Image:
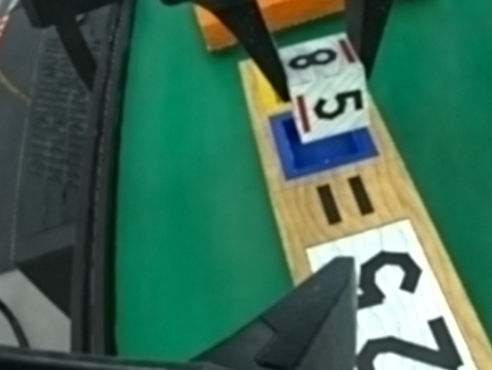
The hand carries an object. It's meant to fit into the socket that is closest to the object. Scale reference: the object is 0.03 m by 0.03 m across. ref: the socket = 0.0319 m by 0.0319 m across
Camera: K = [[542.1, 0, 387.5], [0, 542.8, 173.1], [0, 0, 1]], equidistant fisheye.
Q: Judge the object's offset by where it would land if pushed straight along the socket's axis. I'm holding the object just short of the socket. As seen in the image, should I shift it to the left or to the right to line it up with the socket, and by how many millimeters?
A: To the left, 4.9 mm
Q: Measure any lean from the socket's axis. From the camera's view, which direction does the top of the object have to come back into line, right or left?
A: Right
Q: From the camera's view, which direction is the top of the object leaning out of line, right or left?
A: Left
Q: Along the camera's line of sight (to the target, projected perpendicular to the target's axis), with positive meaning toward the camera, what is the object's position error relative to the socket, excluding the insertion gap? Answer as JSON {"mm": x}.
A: {"mm": 2.6}
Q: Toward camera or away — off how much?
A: 2.6 mm toward the camera.
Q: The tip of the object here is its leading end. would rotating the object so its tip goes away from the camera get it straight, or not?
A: yes
